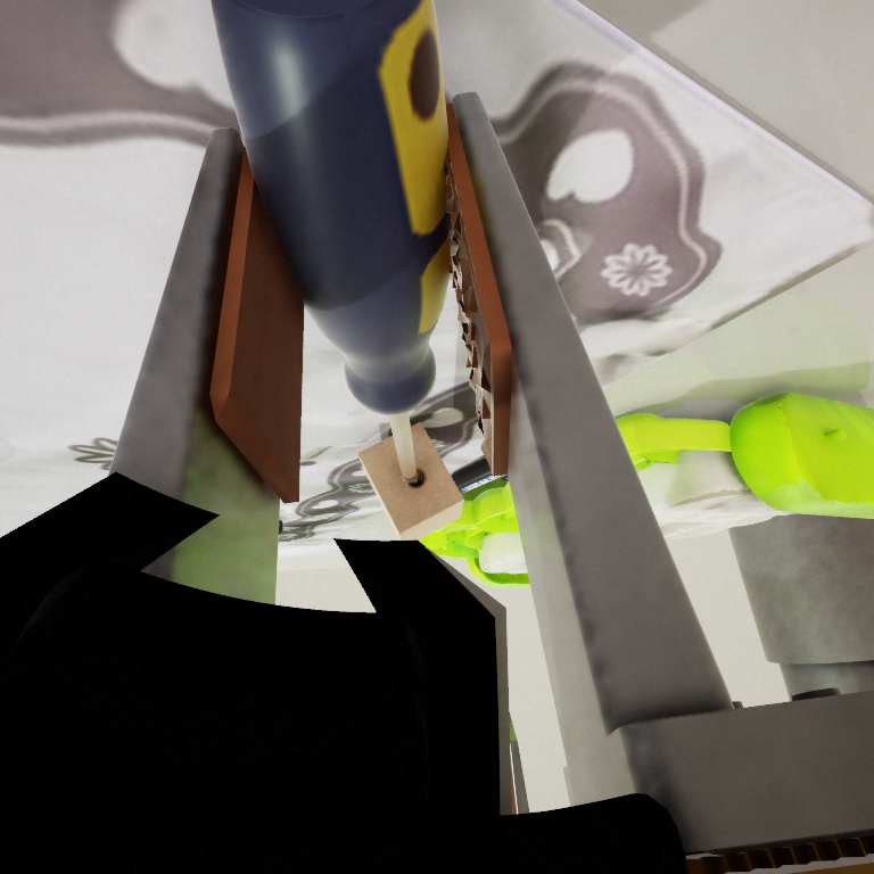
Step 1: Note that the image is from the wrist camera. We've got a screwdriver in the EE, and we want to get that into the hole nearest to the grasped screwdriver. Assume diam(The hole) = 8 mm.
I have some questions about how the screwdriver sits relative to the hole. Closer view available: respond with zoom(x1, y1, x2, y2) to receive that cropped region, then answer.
zoom(340, 420, 460, 540)
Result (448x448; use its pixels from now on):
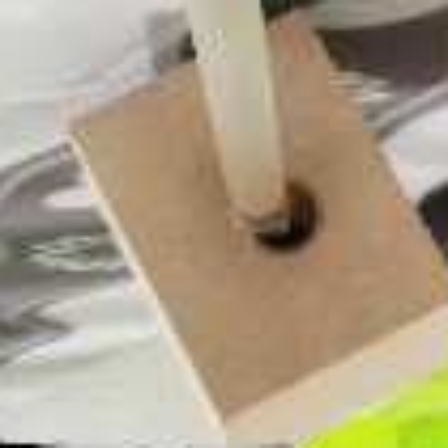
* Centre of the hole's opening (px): [282, 215]
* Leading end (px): [264, 230]
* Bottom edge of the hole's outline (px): [282, 249]
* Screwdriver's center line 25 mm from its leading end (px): [253, 170]

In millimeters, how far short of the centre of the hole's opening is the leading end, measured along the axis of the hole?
Can't tell exactly from nearly end-on: about 0 to 6 mm. A look from the side would help.
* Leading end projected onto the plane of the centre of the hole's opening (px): [264, 231]
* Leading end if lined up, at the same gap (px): [282, 214]

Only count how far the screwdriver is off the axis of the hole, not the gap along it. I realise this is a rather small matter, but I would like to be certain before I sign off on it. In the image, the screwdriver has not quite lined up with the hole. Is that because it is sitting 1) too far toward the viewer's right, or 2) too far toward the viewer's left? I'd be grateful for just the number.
2

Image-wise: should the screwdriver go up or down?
Up
